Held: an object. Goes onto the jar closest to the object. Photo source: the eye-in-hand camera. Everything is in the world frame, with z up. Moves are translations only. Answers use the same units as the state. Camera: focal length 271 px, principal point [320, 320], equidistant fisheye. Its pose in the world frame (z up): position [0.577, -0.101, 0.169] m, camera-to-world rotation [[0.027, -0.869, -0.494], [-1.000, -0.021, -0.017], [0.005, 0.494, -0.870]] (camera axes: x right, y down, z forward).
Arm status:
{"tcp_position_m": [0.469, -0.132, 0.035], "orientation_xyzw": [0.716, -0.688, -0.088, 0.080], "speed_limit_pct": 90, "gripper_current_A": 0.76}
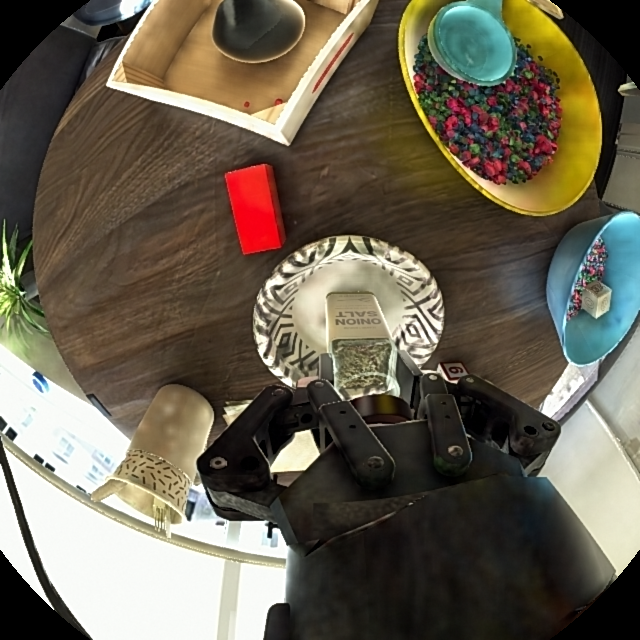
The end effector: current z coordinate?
0.035

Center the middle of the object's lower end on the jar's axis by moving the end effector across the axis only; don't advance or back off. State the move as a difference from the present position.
[0.003, 0.001, 0.000]

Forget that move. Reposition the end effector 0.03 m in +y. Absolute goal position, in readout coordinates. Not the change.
[0.469, -0.102, 0.035]
